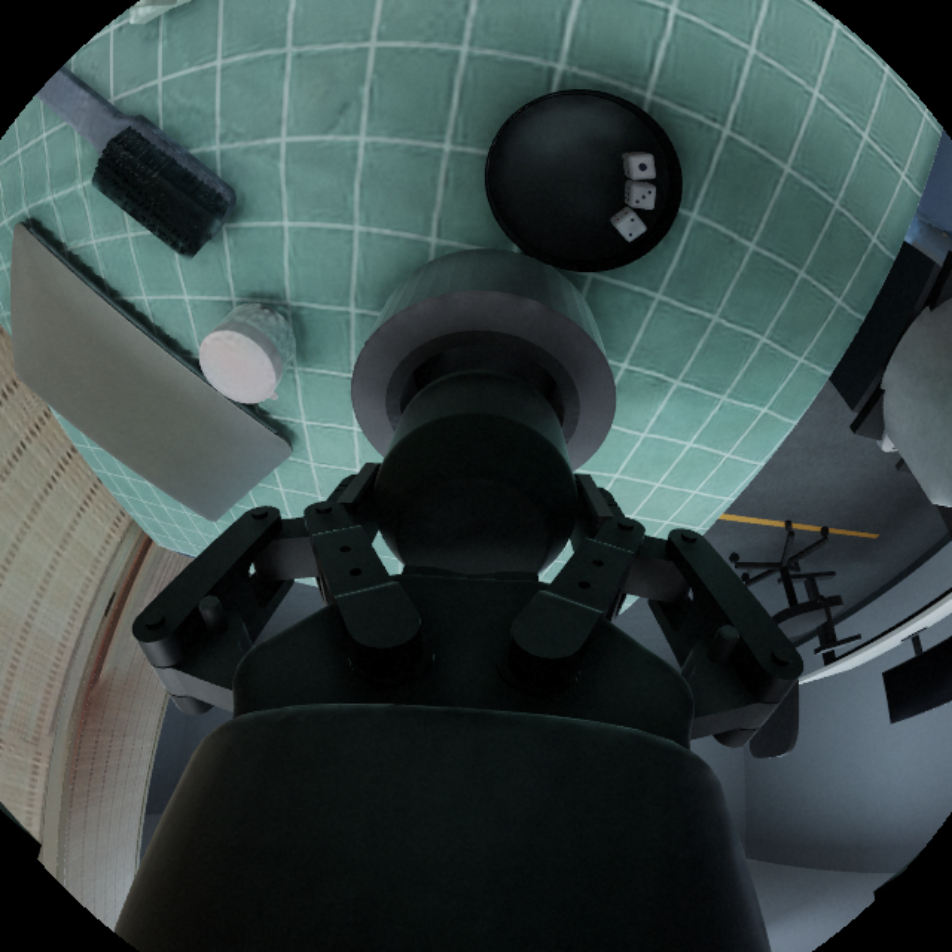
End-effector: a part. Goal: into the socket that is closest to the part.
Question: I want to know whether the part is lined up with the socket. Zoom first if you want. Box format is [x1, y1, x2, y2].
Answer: [270, 210, 750, 690]
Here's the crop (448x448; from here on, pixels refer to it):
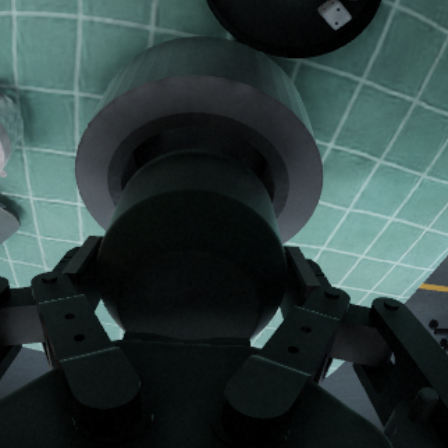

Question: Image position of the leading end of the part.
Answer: (194, 227)

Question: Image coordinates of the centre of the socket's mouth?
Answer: (197, 191)

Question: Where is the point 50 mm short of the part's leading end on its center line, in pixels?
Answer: (190, 283)

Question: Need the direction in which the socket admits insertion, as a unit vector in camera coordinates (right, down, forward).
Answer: [0.07, -0.77, 0.63]

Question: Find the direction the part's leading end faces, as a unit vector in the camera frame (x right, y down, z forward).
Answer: [0.04, -0.45, 0.89]

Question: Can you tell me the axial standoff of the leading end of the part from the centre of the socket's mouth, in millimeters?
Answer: 18.7 mm

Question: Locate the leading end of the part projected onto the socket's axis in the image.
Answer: (195, 218)

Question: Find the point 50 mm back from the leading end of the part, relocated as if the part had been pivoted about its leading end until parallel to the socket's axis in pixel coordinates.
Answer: (187, 320)

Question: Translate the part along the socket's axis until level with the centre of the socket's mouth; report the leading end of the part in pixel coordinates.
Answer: (197, 200)

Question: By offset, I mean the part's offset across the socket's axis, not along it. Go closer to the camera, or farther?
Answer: Closer.

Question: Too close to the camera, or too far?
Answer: Too far.

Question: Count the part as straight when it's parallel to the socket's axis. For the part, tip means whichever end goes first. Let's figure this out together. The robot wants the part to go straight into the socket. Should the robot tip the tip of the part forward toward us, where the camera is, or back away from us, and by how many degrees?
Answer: Forward toward us, 24 degrees.
